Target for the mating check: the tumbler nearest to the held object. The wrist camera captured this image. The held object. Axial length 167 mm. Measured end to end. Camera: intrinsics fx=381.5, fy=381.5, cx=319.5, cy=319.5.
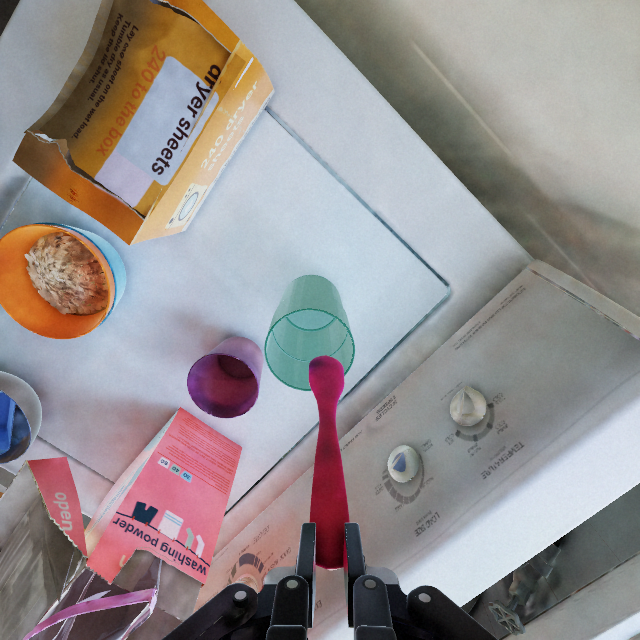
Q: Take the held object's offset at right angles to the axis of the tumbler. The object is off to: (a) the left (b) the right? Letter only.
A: b
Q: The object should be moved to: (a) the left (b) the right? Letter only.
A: a
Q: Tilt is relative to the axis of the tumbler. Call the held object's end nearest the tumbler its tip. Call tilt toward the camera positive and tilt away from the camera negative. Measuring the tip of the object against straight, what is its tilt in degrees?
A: +8°
